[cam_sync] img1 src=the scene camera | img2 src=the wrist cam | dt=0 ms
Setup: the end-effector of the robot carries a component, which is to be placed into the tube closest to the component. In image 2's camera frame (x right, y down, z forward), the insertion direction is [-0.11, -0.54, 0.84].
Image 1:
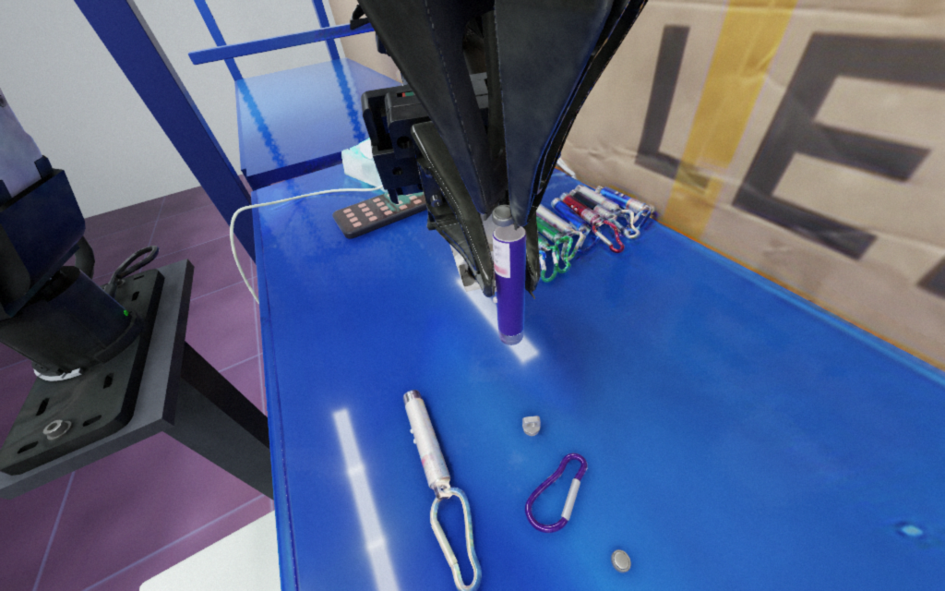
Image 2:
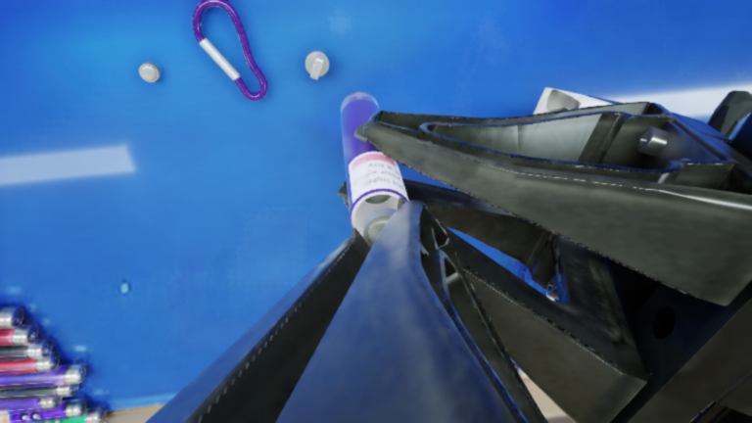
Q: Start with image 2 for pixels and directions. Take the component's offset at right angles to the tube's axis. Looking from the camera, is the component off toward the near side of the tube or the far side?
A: Near side
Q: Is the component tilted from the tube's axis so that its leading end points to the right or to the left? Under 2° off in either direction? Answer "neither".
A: Right
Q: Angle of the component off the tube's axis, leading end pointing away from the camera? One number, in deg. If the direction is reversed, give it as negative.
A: 8
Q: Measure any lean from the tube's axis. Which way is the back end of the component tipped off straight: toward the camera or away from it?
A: The back end is tipped toward the camera.
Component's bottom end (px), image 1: [504, 218]
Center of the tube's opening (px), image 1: [509, 232]
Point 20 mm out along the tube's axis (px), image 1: [507, 183]
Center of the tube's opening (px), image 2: [380, 216]
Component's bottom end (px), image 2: [387, 227]
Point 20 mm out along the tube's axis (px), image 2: [394, 281]
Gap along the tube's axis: 0.65 cm
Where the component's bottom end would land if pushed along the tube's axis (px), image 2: [383, 209]
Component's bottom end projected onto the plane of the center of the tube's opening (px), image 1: [504, 233]
